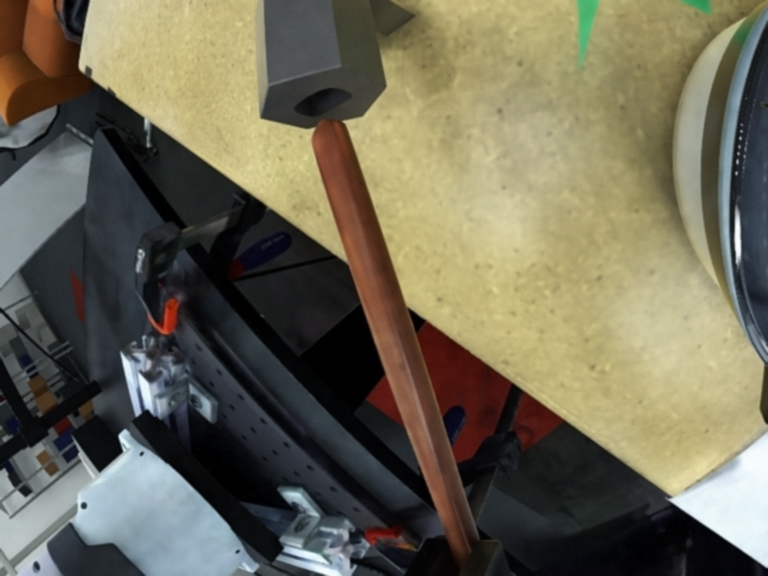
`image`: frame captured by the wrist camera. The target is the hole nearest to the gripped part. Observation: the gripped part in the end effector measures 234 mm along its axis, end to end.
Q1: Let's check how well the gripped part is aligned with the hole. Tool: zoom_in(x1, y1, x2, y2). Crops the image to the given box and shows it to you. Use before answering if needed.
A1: zoom_in(230, 50, 440, 260)
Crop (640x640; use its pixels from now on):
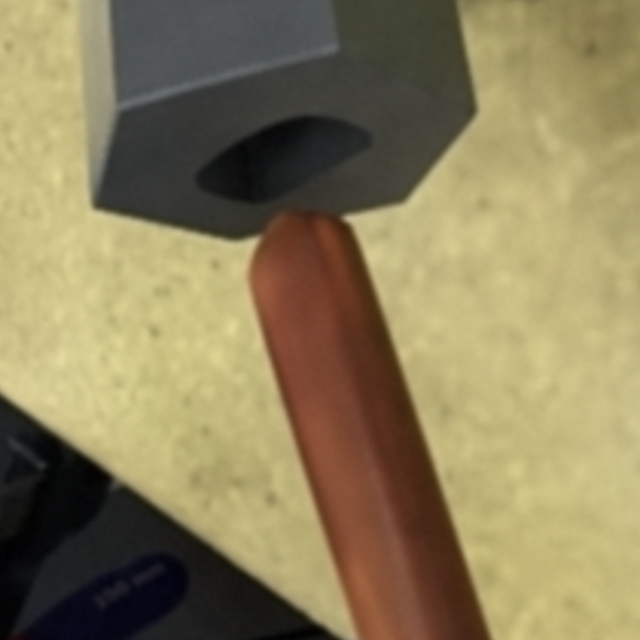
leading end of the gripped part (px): (286, 215)
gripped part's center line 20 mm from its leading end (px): (348, 409)
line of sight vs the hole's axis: 62 deg
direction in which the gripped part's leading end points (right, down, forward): [-0.31, -0.95, 0.02]
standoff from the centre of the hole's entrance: 5.9 mm
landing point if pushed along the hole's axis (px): (278, 160)

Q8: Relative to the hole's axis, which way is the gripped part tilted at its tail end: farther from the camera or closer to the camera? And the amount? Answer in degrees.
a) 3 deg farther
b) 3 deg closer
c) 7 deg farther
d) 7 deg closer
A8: b

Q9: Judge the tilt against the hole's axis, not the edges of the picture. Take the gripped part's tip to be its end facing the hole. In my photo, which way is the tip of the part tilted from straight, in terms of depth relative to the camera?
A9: Away from the camera

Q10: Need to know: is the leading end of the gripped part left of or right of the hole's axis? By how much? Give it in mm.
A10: 0.1 mm right

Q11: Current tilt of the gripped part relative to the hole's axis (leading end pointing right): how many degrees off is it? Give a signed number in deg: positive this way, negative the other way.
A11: -9

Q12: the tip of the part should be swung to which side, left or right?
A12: right
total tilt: 9 deg
